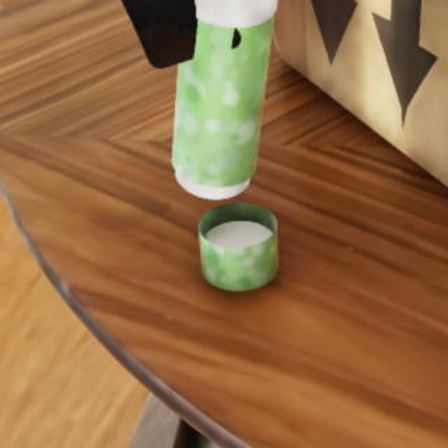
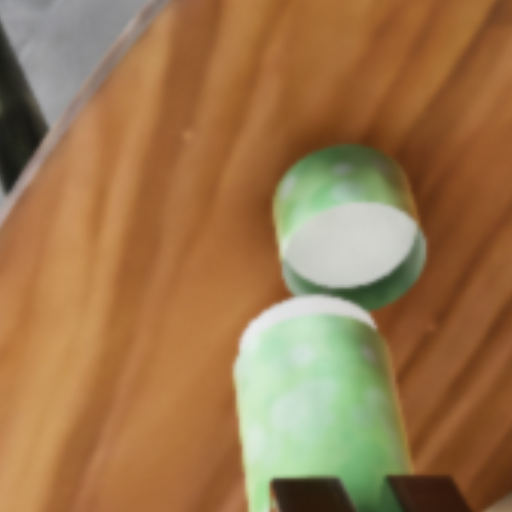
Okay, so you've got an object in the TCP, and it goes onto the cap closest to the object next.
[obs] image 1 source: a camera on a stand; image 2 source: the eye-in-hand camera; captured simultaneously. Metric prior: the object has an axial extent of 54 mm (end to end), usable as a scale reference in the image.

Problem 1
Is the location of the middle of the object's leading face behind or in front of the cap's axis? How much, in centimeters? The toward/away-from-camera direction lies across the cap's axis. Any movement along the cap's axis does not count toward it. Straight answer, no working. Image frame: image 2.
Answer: in front, 0.42 cm

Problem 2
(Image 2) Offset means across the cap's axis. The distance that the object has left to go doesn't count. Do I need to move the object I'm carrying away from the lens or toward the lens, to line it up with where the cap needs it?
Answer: I need to move it away from the lens.

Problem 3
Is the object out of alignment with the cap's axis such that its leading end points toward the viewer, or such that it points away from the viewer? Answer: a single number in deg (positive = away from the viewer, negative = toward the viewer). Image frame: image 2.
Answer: -7.5

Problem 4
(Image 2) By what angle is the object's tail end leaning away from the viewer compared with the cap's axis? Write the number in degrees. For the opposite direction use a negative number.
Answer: 7.5

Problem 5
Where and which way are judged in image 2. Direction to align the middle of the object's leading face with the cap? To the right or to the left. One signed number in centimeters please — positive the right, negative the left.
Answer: 0.74
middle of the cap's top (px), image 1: (239, 241)
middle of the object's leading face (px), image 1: (212, 180)
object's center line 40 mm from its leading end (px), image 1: (226, 14)
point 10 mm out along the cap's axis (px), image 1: (237, 206)
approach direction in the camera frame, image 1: [0.05, 0.75, 0.66]
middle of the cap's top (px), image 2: (349, 238)
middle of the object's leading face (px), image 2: (307, 336)
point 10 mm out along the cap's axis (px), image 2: (360, 286)
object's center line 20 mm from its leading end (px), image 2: (329, 471)
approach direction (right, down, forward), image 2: [0.02, -0.65, 0.76]
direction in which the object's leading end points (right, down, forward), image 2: [0.00, -0.74, 0.67]
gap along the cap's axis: 2.22 cm
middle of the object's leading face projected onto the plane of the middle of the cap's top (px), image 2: (287, 224)
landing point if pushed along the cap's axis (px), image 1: (218, 260)
